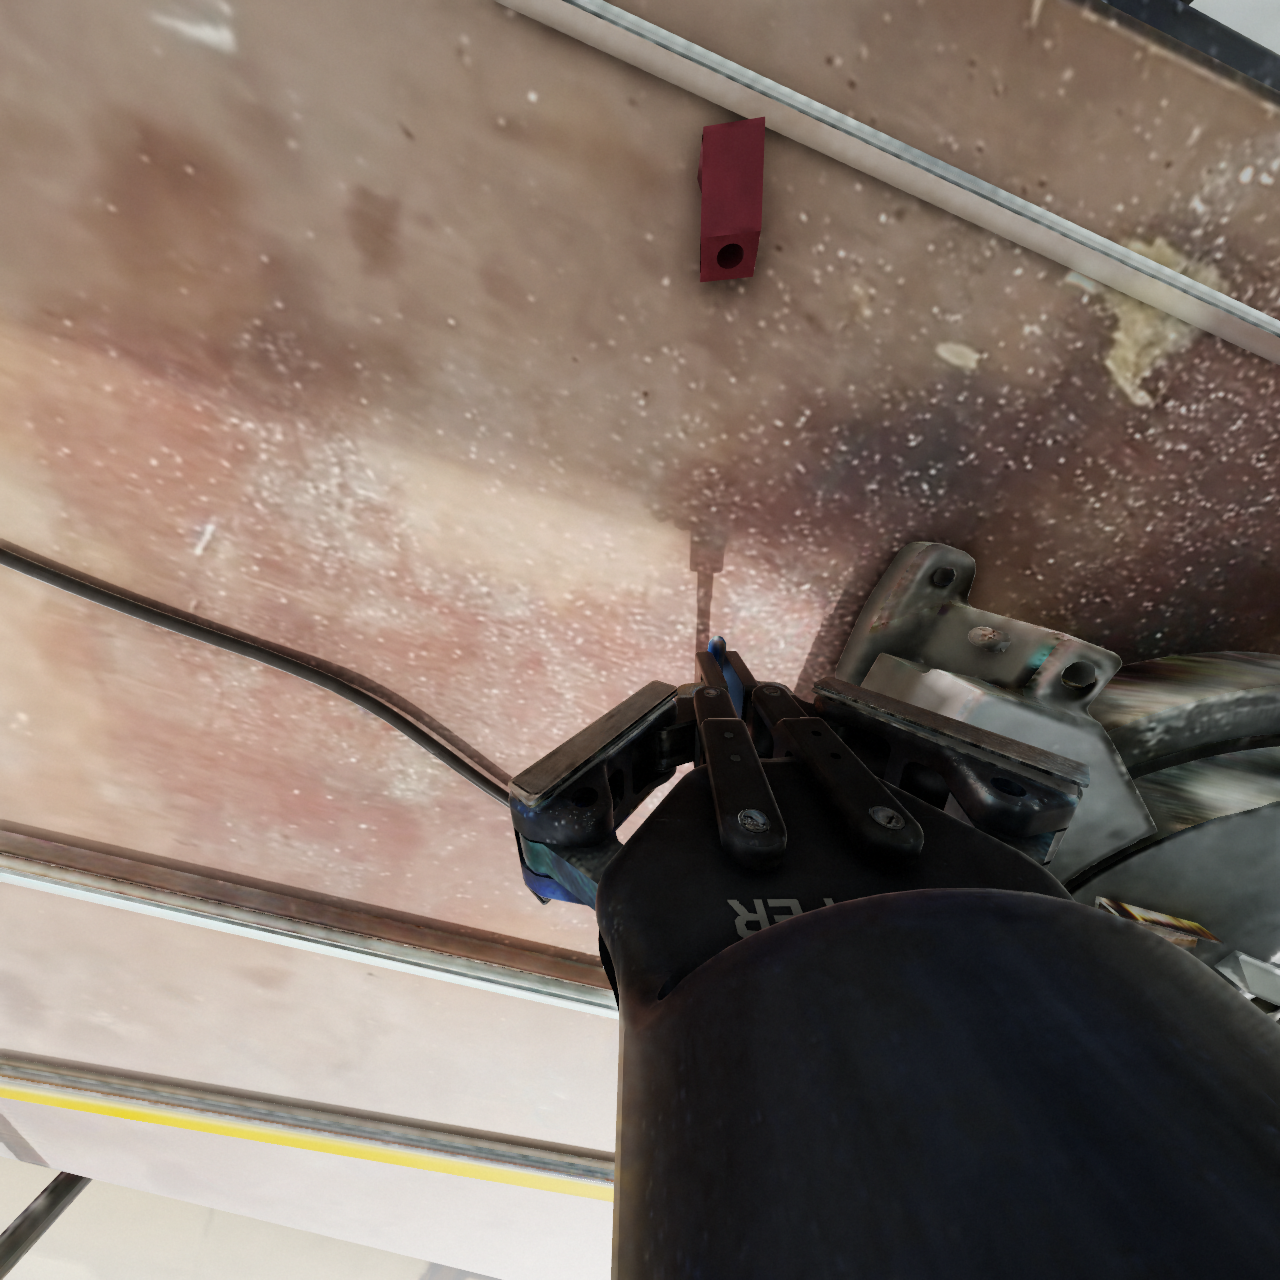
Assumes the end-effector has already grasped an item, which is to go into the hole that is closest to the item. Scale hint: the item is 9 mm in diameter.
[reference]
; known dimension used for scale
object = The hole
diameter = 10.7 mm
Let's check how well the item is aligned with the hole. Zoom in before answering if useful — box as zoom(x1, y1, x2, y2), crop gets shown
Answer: zoom(420, 190, 1060, 830)
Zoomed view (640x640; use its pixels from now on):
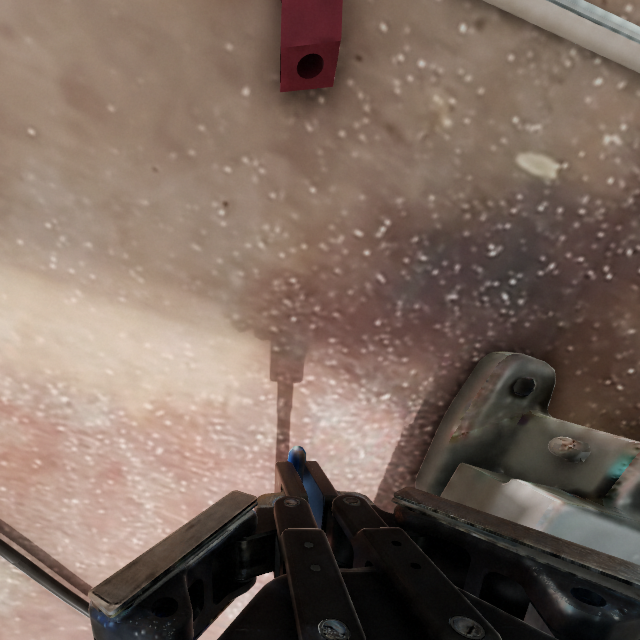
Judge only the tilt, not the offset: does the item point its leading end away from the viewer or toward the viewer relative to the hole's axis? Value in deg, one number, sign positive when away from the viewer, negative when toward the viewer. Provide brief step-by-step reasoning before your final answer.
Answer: If it were straight, the item would be seen about 93° from end-on
It's seen about 118° from end-on
Its rear end leans 118 - 93 = 25° away from the viewer, so its leading end points toward the viewer
So: -25
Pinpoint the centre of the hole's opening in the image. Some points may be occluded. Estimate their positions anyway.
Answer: (310, 66)
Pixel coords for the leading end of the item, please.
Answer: (298, 448)
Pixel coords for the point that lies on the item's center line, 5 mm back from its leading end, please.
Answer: (297, 458)
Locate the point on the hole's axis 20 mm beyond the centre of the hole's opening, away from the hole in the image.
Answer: (308, 117)
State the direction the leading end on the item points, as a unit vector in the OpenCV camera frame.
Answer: [-0.02, -0.88, -0.48]
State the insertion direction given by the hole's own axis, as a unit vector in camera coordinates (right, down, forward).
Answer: [0.02, -1.00, -0.06]
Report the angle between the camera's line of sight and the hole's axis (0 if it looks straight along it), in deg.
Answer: 48
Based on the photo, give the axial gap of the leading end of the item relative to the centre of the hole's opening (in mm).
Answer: 156.1
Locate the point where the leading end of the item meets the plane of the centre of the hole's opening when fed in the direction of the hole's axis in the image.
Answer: (309, 66)
